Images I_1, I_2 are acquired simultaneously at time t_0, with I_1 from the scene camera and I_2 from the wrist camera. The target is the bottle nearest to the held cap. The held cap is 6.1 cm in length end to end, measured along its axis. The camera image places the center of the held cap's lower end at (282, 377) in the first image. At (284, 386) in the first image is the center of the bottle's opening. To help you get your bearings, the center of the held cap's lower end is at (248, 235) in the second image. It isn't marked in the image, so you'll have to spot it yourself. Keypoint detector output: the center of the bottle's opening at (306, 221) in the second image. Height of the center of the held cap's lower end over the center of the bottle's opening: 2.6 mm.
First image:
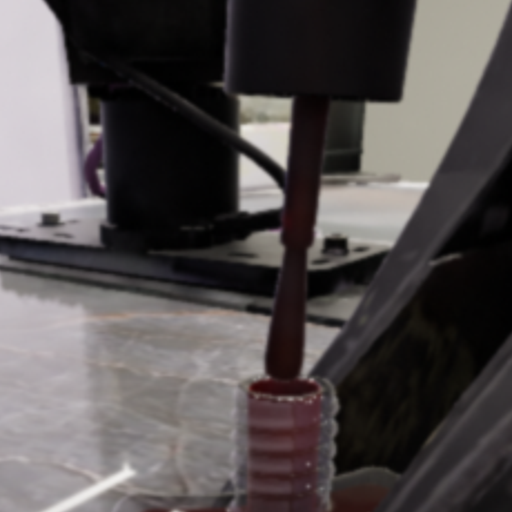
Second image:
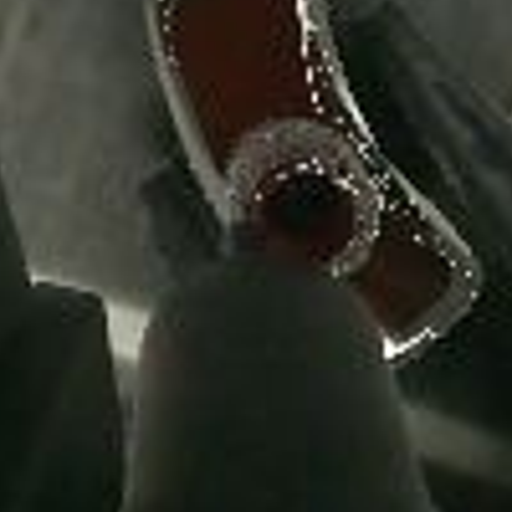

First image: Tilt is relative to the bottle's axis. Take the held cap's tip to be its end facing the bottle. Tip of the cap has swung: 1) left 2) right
1
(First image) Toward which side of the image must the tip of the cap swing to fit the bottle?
Right
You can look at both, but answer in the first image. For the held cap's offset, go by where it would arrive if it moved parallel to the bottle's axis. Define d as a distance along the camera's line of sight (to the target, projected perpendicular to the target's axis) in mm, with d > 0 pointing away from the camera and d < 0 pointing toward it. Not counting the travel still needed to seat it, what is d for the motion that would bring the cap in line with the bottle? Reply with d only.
4.6
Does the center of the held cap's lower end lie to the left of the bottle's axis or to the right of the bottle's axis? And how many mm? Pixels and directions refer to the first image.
0.3 mm left
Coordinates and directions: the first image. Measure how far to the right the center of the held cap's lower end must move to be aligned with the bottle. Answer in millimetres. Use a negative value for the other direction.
0.3
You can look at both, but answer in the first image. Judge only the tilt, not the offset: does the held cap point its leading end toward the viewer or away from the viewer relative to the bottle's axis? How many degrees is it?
0.4° away
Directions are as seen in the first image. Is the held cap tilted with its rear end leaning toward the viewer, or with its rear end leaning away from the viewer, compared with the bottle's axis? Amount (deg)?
0.4° toward
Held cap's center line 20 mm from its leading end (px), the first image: (303, 161)
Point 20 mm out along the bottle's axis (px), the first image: (292, 187)
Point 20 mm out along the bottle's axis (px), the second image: (325, 297)
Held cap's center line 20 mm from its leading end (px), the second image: (256, 334)
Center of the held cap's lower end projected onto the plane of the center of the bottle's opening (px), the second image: (247, 227)
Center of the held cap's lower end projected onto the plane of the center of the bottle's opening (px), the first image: (281, 401)
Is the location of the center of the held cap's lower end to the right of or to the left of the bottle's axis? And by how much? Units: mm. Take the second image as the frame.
4.6 mm left
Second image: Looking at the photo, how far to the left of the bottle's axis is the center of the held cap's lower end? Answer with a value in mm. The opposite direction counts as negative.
4.6
